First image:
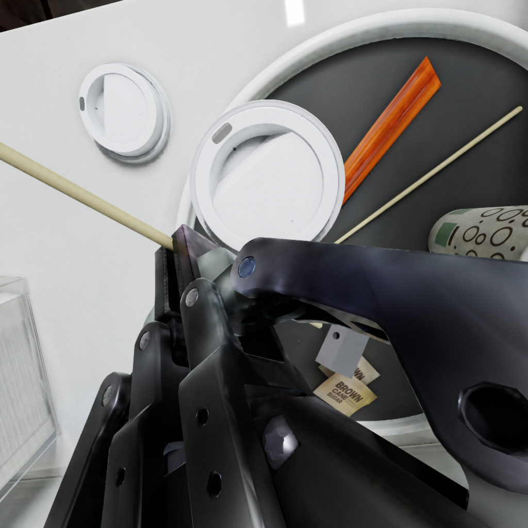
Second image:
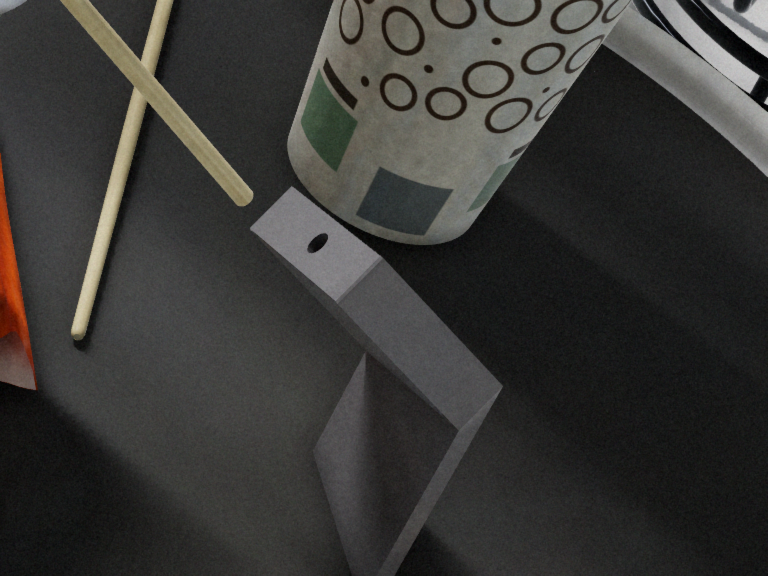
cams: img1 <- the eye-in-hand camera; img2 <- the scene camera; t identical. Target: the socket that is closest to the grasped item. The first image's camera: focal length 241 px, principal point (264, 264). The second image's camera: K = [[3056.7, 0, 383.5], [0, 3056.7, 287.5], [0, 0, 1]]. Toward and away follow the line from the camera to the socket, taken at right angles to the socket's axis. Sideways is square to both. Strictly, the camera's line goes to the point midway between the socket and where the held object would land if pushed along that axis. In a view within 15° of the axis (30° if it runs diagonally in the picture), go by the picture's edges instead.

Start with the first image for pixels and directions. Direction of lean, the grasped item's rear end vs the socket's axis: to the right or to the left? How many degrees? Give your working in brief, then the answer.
Leading end at (319, 325)
50 mm back along its center line: (286, 307)
If it were straight, that would be at (285, 302)
The difference has a component of 0.4 px to the right
At about 1.36 px/mm, that's 0.4 / 1.36 = 0.3 mm
Its rear end leans asin(0.3 / 50) = 0° that way
=> 0°
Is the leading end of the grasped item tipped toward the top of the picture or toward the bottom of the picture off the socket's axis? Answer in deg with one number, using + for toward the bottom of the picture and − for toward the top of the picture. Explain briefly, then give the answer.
Leading end at (319, 325)
50 mm back along its center line: (286, 307)
If it were straight, that would be at (285, 302)
The difference has a component of 4.5 px toward the bottom of the picture
At about 1.4 px/mm, that's 4.5 / 1.4 = 3.2 mm
Its rear end leans asin(3.2 / 50) = 4° that way, so its leading end points toward the top of the picture
=> -4
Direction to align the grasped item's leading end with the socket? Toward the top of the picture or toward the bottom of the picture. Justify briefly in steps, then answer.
Leading end at (319, 325), socket at (336, 335)
Gap along the axis ≈ 21.1 mm
Pushed straight in, it lands at (331, 332)
Its miss has a component of 3.8 px toward the top of the picture
Scale that way ≈ 1.19 px/mm
Offset = 3.8 / 1.19 = 3.2 mm
=> Down
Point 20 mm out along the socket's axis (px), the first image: (325, 328)
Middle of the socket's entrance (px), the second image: (317, 243)
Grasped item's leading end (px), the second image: (246, 200)
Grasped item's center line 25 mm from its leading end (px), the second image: (183, 127)
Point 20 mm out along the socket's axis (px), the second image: (265, 188)
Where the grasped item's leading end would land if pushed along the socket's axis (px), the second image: (301, 258)
